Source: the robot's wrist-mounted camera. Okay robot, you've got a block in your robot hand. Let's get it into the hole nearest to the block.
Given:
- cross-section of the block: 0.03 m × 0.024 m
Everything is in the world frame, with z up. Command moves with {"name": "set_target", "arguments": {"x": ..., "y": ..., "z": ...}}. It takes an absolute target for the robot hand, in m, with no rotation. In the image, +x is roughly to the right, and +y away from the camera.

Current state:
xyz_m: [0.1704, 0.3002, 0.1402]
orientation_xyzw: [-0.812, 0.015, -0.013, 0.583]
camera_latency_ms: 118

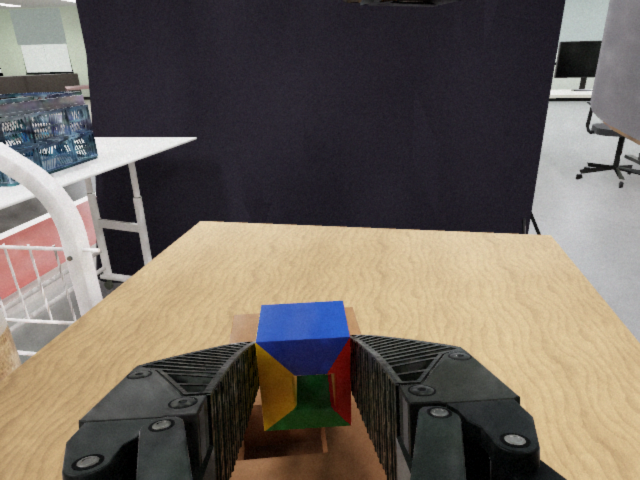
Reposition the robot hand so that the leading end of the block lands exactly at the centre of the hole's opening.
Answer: {"name": "set_target", "arguments": {"x": 0.1603, "y": 0.2989, "z": 0.1315}}

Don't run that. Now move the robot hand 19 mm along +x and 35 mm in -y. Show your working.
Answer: Now at [0.1704, 0.3002, 0.1402]
Move by [0.0190, -0.0350, 0.0000]
x: 0.1704 + 0.0190 = 0.1894
y: 0.3002 - 0.0350 = 0.2652
z: 0.1402 + 0.0000 = 0.1402
=> {"name": "set_target", "arguments": {"x": 0.1894, "y": 0.2652, "z": 0.1402}}
